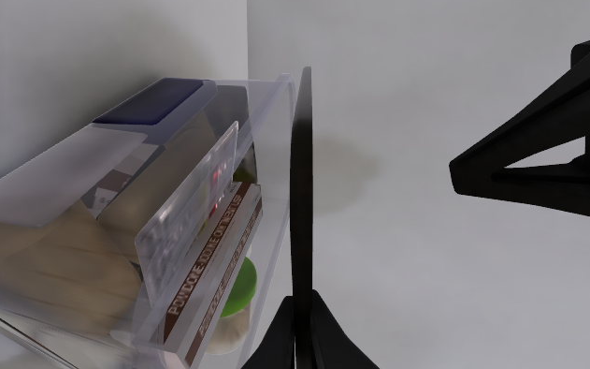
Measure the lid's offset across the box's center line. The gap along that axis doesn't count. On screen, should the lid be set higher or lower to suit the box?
lower

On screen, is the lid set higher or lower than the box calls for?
higher

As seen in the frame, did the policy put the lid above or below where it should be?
Above

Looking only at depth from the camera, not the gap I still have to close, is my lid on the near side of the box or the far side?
It's on the far side.

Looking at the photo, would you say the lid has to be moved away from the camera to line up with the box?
No

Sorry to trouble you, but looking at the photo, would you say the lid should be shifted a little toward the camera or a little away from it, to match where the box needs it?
toward

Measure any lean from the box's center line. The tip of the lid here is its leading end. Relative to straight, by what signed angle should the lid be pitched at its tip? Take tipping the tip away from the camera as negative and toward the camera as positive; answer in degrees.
-5°

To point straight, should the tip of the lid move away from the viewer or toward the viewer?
away

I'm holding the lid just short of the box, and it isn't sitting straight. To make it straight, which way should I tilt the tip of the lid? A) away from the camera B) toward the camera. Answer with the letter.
A

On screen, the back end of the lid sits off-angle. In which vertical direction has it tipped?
Up
